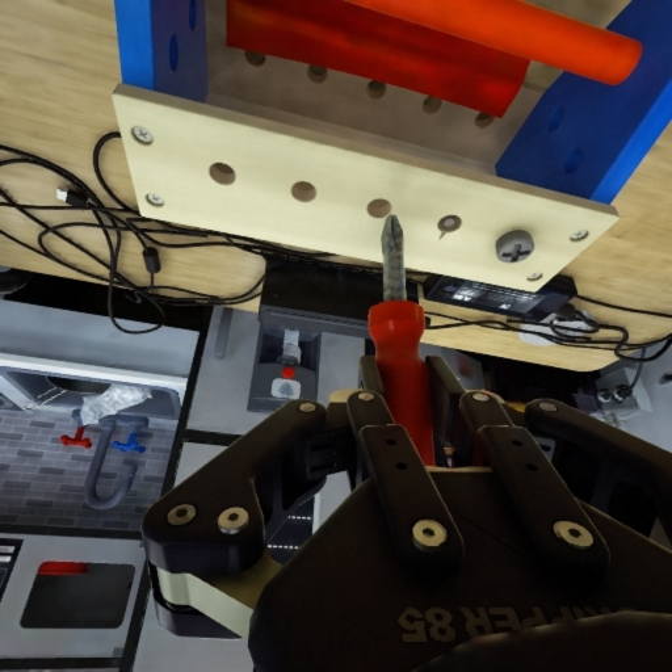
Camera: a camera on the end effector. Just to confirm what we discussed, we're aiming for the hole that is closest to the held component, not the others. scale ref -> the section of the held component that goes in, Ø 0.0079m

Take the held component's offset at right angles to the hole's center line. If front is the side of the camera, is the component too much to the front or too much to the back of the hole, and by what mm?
Too much to the front, 5.2 mm.
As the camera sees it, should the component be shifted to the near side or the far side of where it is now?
the far side
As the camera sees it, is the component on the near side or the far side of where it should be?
the near side
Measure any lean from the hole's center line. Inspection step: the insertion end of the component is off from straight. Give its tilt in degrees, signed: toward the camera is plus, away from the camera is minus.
9°
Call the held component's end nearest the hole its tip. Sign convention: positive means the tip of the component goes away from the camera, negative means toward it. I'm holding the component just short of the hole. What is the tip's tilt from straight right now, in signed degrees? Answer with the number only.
-9
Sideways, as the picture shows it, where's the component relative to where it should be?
Too far right
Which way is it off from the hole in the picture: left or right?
Right
